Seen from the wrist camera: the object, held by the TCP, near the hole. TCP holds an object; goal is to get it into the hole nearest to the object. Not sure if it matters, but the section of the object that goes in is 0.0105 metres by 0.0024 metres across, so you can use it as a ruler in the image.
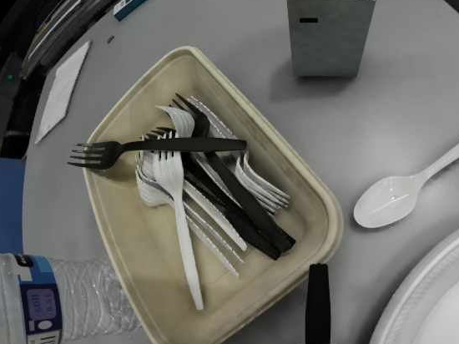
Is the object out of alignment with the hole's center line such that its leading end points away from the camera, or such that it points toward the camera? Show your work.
If it were straight, the object would be seen about 92° from end-on
It's seen about 104° from end-on
Its back end leans 104 - 92 = 12° away from the camera, so its leading end points toward the camera
Answer: toward
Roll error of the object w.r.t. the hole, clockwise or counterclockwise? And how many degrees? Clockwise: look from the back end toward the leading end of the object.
clockwise, 2 degrees
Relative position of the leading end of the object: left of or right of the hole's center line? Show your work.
Leading end at [318, 262], hole at [308, 20]
Gap along the axis ≈ 150.8 mm
Pushed straight in, it lands at [315, 17]
Its miss has a component of 6.4 px right
Scale that way ≈ 1.54 px/mm
Offset = 6.4 / 1.54 = 4.2 mm
Answer: right
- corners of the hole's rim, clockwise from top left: [299, 17], [318, 17], [318, 22], [299, 22]
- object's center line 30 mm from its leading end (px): [319, 325]
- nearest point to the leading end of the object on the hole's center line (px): [308, 262]
